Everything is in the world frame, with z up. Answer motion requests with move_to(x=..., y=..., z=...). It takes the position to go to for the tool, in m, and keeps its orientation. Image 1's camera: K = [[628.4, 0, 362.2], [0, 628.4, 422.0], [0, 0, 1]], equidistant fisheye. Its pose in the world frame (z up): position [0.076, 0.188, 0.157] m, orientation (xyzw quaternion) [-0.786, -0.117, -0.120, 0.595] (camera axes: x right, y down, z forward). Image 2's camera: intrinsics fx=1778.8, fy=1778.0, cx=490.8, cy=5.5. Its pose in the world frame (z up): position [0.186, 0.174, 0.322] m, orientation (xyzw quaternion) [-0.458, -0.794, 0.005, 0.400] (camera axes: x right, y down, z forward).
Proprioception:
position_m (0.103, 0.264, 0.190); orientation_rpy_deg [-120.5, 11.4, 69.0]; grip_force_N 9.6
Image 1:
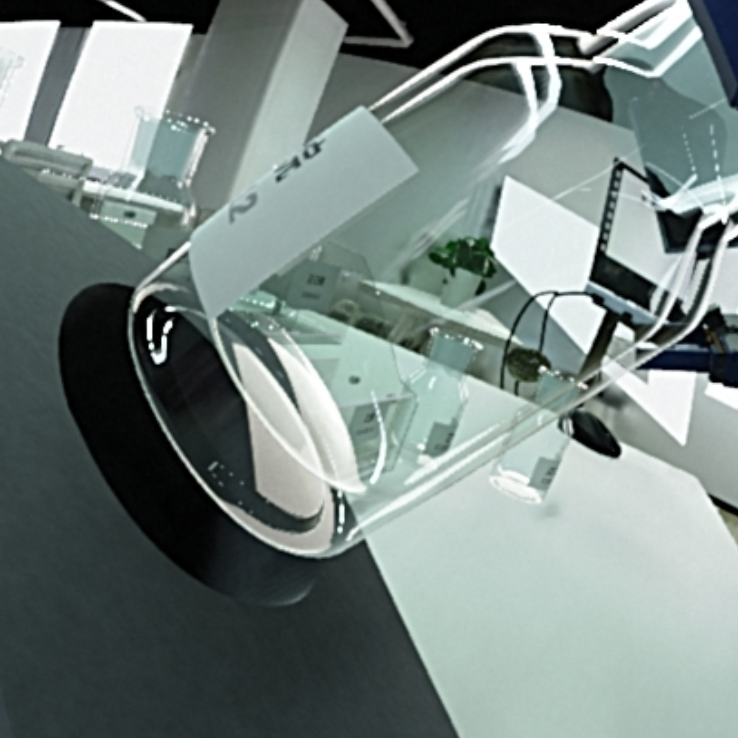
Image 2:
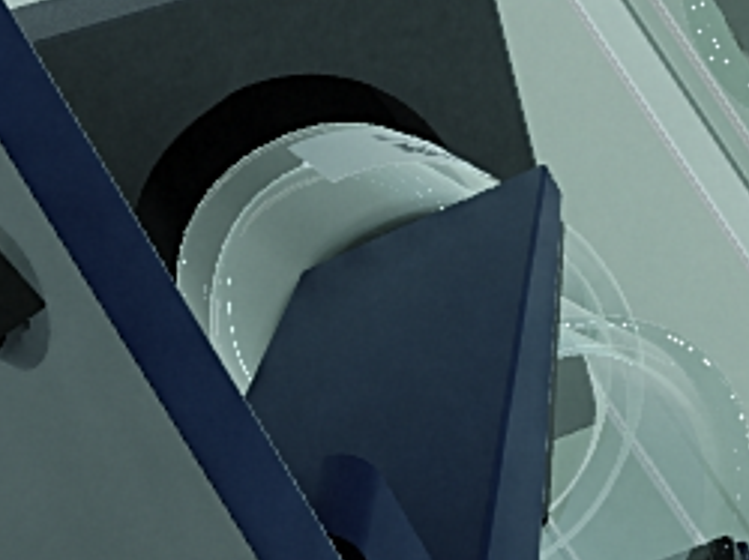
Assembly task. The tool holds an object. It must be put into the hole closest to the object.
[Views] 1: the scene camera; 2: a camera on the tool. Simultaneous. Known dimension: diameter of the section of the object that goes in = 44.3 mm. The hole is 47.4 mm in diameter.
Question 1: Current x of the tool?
0.103
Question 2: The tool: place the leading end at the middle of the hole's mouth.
move_to(x=0.100, y=0.259, z=0.188)
